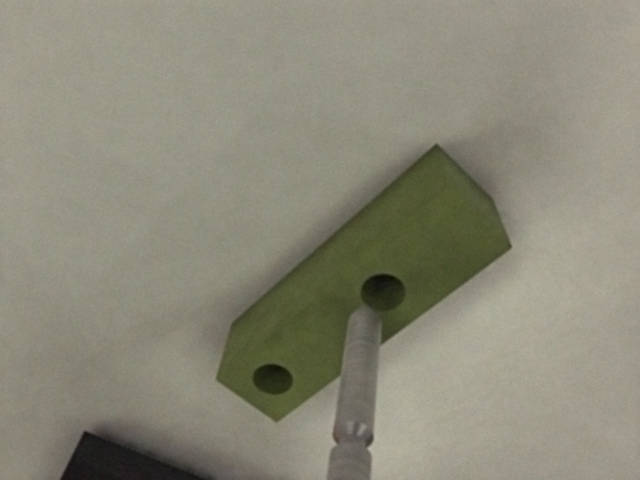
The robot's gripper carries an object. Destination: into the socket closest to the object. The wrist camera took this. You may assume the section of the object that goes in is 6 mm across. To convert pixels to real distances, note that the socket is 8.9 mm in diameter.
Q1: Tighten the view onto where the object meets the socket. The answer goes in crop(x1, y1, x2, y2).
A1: crop(270, 240, 510, 480)
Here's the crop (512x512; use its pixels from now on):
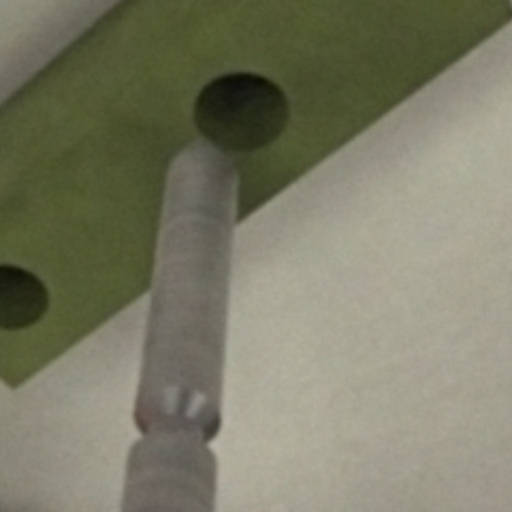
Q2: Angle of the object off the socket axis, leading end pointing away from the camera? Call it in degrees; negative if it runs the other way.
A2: 1
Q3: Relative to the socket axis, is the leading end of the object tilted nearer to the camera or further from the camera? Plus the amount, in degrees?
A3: Further, 1°
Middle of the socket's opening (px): (241, 112)
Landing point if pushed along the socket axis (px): (204, 109)
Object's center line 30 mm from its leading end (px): (177, 413)
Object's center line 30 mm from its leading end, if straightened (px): (208, 419)
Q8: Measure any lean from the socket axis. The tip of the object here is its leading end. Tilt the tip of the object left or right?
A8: Left
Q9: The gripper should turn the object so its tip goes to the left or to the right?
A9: So the tip goes to the left.
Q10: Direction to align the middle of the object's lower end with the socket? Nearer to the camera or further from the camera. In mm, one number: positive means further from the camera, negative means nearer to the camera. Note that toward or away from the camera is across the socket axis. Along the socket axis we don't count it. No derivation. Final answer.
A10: 0.5
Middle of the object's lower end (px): (205, 153)
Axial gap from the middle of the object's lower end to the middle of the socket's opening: 6.7 mm
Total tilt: 4°
